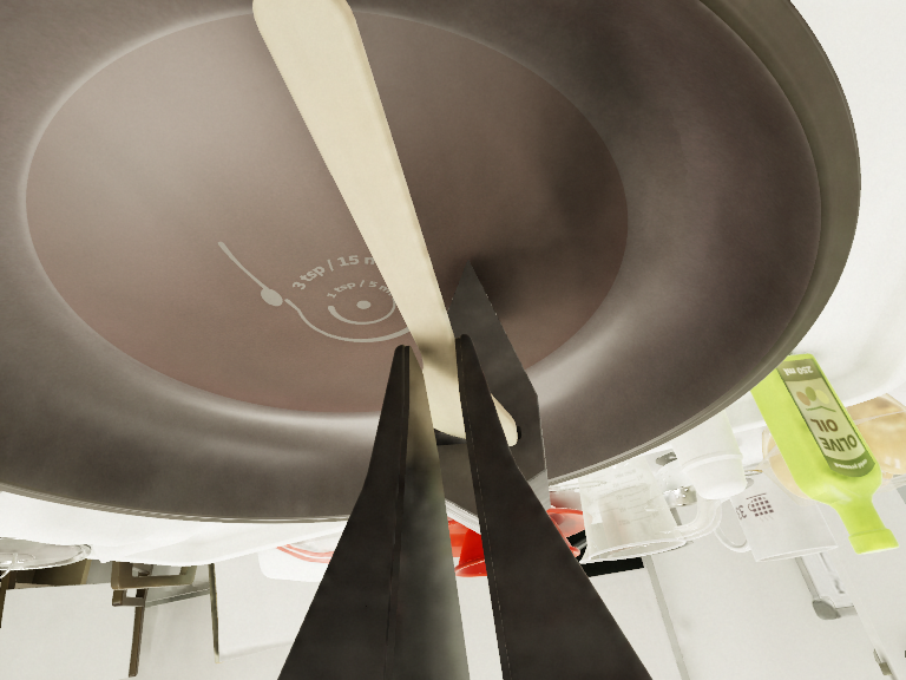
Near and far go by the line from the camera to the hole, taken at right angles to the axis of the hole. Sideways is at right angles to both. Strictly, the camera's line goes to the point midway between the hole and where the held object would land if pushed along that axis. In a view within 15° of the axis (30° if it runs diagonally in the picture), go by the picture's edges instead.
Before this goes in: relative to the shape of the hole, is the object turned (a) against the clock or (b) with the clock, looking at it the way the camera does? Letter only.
b
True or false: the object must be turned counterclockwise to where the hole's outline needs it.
True
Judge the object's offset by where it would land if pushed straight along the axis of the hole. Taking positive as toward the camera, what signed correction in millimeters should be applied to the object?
-2.0 mm
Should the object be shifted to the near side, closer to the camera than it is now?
No
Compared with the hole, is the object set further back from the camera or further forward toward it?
Further forward
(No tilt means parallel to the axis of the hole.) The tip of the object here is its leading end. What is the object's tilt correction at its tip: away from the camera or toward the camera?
The tip needs 2° toward the camera.
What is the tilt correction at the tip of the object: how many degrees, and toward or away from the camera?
2° toward the camera
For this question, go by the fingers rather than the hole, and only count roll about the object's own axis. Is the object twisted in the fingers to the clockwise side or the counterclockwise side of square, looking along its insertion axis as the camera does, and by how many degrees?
the clockwise side, 22 degrees
